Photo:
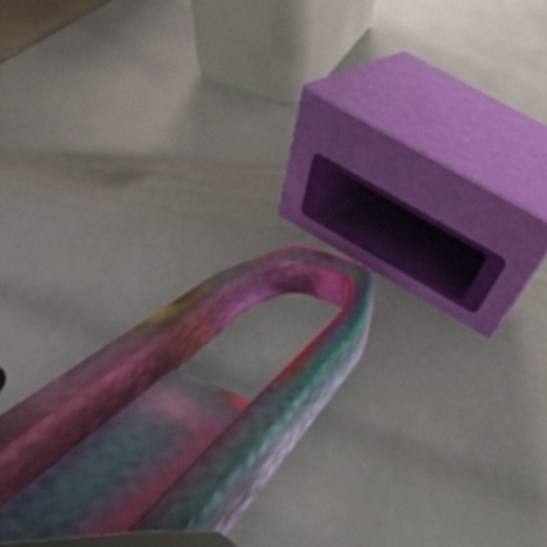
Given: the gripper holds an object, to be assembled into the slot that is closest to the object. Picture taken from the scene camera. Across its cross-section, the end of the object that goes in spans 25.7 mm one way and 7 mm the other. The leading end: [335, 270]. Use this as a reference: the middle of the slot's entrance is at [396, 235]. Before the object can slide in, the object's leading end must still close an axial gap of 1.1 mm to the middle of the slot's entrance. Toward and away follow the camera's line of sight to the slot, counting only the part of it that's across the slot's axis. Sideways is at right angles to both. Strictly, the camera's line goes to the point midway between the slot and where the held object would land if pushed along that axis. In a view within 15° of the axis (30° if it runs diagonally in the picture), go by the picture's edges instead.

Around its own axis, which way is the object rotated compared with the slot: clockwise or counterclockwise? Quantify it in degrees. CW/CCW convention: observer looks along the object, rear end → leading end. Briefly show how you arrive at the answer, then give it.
Across its leading end, its midline runs from [295, 257] to [377, 285]
Matched to the slot, that would run from [296, 247] to [375, 294]
So it's rolled about 15° counterclockwise
So: 15° counterclockwise
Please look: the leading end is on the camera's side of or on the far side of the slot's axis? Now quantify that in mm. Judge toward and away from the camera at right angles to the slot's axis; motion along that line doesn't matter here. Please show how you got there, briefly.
Leading end at [335, 270], slot at [396, 235]
Gap along the axis ≈ 1.1 mm
Pushed straight in, it lands at [338, 268]
Its miss has a component of 65.1 px away from the camera
Scale that way ≈ 4.62 px/mm
Offset = 65.1 / 4.62 = 14.1 mm
So: 14.1 mm to the far side
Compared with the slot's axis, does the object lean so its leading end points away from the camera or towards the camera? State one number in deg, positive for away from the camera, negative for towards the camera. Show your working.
Leading end at [335, 270]
50 mm back along its center line: [86, 497]
If it were straight, that would be at [86, 497]
The difference has a component of 0.2 px away from the camera
At about 2.96 px/mm, that's 0.2 / 2.96 = 0.1 mm
Its rear end leans asin(0.1 / 50) = 0° that way
So: 0
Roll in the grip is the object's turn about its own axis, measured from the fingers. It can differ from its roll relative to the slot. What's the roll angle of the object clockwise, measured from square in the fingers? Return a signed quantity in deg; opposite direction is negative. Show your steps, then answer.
Across its leading end, its midline runs from [295, 257] to [377, 285]
Square in the fingers, that would run from [295, 249] to [375, 293]
So it's rolled about 13° counterclockwise
So: -13
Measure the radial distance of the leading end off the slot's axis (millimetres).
14.3
